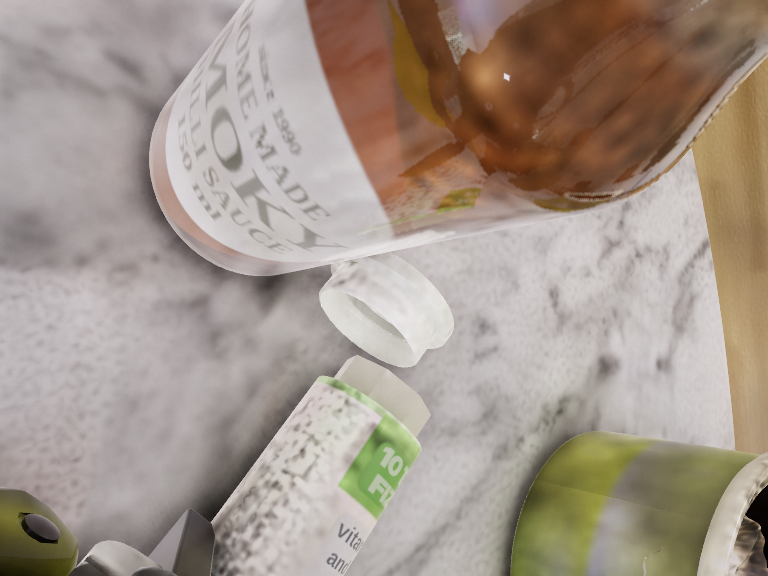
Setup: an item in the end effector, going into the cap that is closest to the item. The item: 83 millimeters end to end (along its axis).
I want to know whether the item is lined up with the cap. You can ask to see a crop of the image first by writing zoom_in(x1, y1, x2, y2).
zoom_in(140, 106, 610, 576)
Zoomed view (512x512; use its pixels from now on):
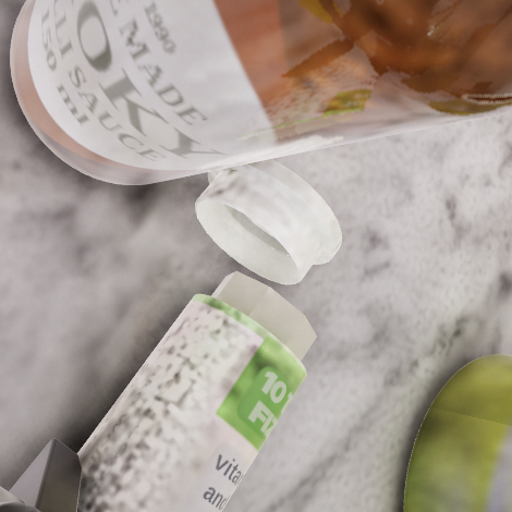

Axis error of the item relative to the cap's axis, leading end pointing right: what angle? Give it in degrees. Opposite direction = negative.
-0.9

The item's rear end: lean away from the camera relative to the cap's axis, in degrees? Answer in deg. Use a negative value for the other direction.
1.3

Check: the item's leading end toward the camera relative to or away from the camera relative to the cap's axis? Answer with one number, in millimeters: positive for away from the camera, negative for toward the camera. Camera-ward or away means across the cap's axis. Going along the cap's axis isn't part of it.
4.2

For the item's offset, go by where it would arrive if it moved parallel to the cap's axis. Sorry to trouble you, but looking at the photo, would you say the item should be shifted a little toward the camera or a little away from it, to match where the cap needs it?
toward
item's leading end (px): (270, 305)
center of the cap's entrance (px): (246, 243)
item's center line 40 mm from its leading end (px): (155, 470)
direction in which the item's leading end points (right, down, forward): [0.56, -0.73, 0.39]
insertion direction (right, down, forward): [0.57, -0.72, 0.41]
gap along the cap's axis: 6.6 mm
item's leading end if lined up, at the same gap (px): (228, 266)
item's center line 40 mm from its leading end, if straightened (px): (153, 468)
